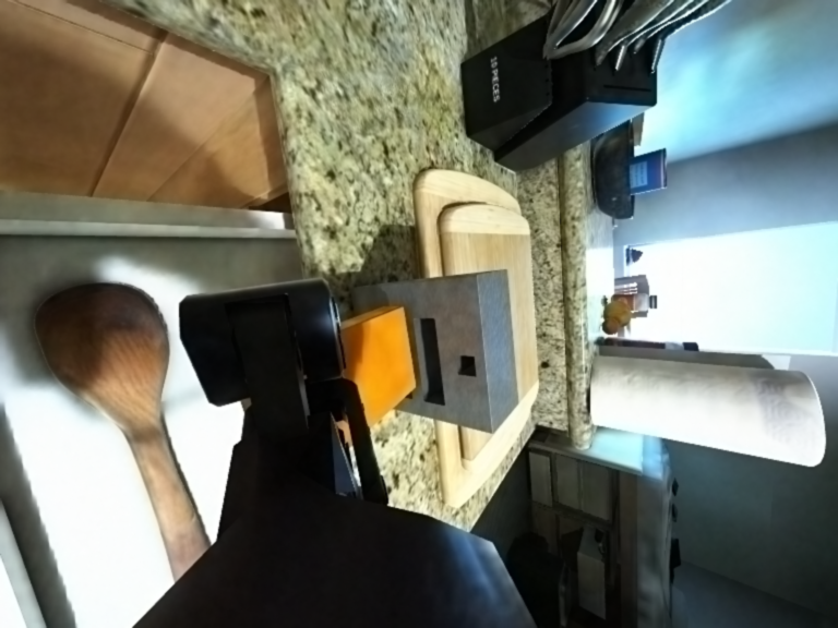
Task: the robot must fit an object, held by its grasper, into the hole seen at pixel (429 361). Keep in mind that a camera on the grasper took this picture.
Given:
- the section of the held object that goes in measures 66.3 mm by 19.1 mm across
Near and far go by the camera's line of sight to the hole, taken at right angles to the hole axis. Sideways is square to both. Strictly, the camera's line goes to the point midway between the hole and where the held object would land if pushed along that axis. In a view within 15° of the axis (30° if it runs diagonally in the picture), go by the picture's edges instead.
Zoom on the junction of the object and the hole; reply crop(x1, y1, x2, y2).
crop(330, 250, 520, 440)
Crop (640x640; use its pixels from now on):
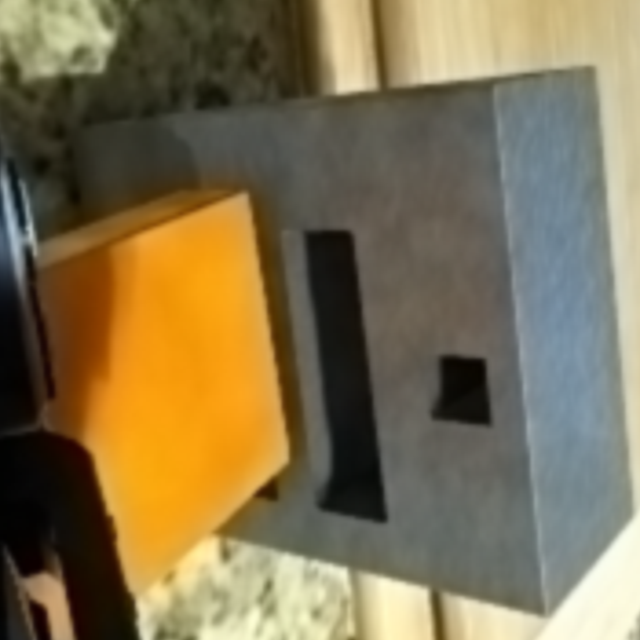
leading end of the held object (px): [237, 326]
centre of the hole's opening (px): [333, 376]
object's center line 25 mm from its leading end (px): [173, 367]
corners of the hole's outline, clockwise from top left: [279, 231], [352, 230], [387, 524], [316, 509]
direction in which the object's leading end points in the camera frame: [0.49, -0.25, 0.83]
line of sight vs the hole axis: 41°
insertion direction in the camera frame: [0.61, -0.18, 0.77]
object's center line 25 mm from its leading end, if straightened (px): [160, 358]
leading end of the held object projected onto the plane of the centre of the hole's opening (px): [260, 317]
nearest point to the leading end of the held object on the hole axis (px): [311, 388]

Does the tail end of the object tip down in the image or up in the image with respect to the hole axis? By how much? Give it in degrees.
7° down

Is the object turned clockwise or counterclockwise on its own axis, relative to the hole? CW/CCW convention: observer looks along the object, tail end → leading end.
clockwise

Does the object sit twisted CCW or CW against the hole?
It sits twisted 2° CW.

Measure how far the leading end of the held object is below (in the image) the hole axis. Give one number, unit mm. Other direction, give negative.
-19.6

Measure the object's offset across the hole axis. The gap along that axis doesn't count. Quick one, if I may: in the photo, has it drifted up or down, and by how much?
Up, 19.6 mm

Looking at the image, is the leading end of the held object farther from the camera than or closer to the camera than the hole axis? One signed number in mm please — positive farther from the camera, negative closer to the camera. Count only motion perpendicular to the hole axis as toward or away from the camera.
13.0

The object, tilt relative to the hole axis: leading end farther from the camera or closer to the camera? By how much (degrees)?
5° farther

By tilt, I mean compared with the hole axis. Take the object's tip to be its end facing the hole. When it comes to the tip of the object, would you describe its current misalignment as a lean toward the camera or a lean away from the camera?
Away
